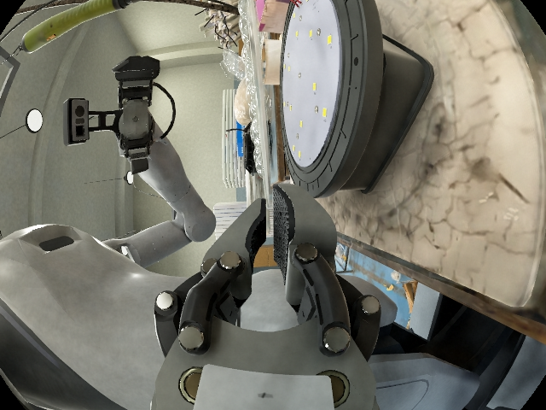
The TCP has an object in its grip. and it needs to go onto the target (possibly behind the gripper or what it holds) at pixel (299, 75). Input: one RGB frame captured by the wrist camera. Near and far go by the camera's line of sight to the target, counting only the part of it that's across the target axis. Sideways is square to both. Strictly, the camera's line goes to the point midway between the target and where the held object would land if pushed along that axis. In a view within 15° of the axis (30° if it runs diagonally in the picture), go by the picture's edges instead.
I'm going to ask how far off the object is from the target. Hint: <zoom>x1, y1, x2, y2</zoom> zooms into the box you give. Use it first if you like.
<zoom>170, 0, 470, 300</zoom>
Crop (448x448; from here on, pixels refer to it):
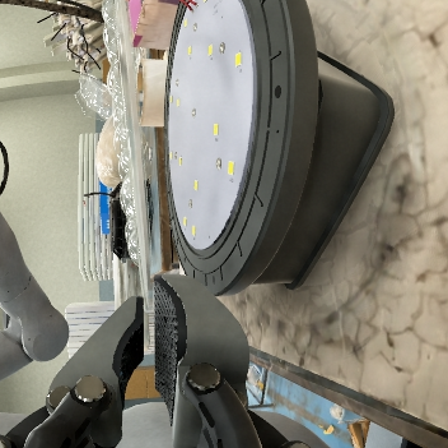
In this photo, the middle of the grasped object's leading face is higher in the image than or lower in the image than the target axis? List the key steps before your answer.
Leading end at [131, 126], target at [192, 113]
Gap along the axis ≈ 33.9 mm
Pushed straight on, it lands at [193, 127]
Its miss has a component of 14.9 px down in the image
Scale that way ≈ 1.73 px/mm
Offset = 14.9 / 1.73 = 8.6 mm
So: Lower
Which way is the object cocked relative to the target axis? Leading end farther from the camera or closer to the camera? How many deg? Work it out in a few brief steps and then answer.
If it were straight, the object would be seen about 86° from end-on
It's seen about 89° from end-on
Its rear end leans 89 - 86 = 3° farther from the camera, so its leading end points closer to the camera
So: 3 degrees closer
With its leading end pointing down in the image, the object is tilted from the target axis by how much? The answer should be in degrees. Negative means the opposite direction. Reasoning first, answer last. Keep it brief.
Leading end at [131, 126]
10 mm back along its center line: [112, 128]
If it were straight, that would be at [112, 126]
The difference has a component of 1.8 px down in the image
At about 1.79 px/mm, that's 1.8 / 1.79 = 1.0 mm
Its rear end leans asin(1.0 / 10) = 6° that way, so its leading end points up in the image
So: -6
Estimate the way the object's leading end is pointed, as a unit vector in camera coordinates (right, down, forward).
[0.99, -0.12, 0.03]
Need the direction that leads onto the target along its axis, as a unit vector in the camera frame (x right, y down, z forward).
[0.99, -0.06, 0.13]
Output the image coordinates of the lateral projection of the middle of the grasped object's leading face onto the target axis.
[131, 110]
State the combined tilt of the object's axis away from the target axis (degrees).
6
